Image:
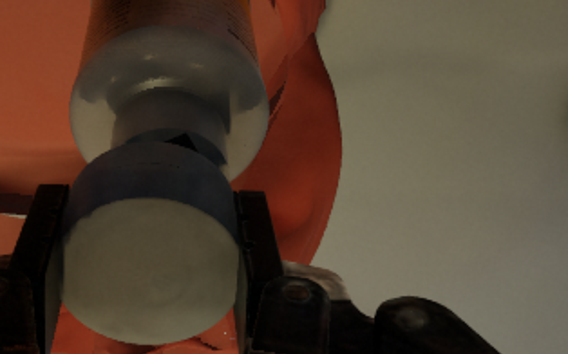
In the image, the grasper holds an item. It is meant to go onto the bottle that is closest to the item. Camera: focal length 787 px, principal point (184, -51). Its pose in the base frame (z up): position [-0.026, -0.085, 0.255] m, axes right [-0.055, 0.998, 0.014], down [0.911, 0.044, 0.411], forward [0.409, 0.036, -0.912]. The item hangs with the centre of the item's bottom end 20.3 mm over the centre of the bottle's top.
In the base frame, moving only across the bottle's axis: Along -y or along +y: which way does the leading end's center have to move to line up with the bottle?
+y
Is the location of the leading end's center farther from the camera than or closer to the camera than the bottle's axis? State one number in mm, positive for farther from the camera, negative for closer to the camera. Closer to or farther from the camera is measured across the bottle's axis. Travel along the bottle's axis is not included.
-7.6
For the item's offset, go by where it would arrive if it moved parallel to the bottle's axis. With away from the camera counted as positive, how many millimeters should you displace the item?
7.6 mm
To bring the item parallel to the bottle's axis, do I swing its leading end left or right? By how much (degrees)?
Left, 1°
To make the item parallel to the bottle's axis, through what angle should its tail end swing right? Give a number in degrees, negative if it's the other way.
1
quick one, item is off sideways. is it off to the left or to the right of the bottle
to the left
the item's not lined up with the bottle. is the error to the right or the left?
to the left
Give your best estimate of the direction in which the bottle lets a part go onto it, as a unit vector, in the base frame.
[0.00, 0.00, -1.00]
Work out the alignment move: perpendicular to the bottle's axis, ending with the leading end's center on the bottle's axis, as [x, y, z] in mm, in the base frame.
[7.5, 4.0, 0.0]
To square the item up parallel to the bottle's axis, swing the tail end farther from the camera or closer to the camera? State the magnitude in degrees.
Farther, 2°
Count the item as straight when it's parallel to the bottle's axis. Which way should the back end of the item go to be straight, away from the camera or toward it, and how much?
Away from the camera, 2 degrees.
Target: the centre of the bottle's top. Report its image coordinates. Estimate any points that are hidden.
(168, 178)
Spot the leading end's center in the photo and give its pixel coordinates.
(151, 211)
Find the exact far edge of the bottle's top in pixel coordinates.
(167, 225)
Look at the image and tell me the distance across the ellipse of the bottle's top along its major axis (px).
122 px
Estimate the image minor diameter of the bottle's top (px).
96 px
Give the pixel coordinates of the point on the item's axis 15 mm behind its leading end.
(149, 260)
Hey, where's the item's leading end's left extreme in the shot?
(67, 210)
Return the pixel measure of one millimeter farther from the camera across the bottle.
3.1
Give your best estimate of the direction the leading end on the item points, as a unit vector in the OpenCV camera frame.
[0.00, -0.37, 0.93]
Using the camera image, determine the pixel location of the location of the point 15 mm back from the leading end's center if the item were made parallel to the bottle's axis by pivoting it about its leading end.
(150, 263)
